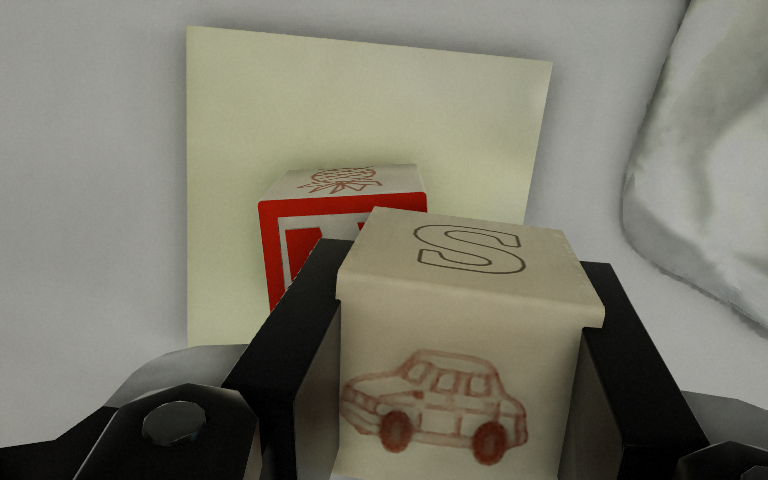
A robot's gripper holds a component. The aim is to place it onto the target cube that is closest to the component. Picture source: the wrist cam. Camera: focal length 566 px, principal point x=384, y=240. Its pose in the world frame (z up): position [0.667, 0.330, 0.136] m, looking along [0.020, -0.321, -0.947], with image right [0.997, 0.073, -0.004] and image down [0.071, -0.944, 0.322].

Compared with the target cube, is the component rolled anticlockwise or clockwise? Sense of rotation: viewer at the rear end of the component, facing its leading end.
clockwise

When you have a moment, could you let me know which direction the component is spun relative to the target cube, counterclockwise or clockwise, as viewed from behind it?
Clockwise

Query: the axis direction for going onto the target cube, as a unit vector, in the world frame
[0.00, 0.00, -1.00]

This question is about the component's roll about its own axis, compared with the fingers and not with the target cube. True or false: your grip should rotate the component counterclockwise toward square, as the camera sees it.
True

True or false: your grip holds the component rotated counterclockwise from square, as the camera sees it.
False

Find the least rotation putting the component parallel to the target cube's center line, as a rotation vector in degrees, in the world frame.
[-1, 7, 0]

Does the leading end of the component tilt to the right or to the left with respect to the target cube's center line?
right

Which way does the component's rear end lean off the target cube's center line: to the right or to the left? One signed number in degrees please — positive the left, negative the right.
7.4

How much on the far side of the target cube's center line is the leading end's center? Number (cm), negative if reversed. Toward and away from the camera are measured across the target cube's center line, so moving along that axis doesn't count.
0.28

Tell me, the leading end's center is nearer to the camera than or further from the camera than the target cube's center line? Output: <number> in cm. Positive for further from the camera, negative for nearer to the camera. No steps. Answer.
0.28

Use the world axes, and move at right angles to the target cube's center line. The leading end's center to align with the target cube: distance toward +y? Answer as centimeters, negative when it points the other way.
0.03

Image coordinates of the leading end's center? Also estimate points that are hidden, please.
x=454, y=296

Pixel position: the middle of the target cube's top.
x=347, y=276

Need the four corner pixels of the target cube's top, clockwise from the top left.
x=254, y=199, x=428, y=191, x=432, y=346, x=274, y=353

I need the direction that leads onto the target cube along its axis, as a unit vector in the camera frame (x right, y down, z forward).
[0.00, -0.32, 0.95]

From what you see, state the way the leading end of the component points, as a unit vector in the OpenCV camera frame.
[0.13, -0.33, 0.94]

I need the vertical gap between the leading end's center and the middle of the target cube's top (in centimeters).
0.49 cm

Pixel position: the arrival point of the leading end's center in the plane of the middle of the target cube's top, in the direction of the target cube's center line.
x=451, y=285

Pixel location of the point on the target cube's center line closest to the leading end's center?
x=345, y=287

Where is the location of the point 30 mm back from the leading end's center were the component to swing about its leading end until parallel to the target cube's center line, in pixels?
x=483, y=400
